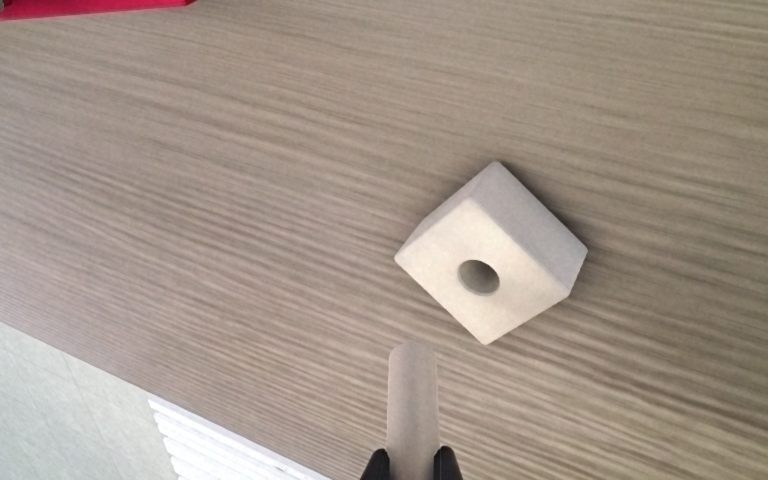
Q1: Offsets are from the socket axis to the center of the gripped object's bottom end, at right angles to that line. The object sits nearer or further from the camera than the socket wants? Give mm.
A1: Further, 1 mm.

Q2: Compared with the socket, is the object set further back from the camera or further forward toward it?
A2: Further back

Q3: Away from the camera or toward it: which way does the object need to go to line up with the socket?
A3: toward

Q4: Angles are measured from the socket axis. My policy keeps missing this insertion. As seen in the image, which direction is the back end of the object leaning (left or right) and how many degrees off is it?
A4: Right, 24 degrees

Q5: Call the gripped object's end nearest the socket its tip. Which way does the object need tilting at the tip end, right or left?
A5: Right

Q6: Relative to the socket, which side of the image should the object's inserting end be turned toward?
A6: Right

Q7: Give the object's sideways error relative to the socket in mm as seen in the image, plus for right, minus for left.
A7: -3 mm

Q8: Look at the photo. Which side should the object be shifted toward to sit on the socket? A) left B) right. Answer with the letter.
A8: B
